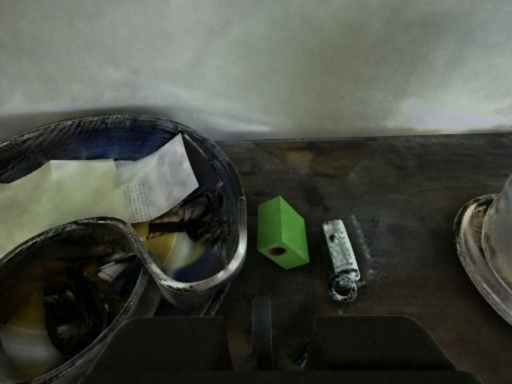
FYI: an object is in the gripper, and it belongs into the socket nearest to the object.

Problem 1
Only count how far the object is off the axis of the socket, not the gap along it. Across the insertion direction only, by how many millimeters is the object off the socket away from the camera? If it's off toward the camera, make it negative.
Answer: -10 mm
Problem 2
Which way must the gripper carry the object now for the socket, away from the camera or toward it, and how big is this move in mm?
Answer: Away from the camera, 10 mm.
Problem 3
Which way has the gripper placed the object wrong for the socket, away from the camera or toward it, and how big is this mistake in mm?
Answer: Toward the camera, 10 mm.
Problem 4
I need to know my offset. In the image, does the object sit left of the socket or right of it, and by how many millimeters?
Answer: Left of it, 11 mm
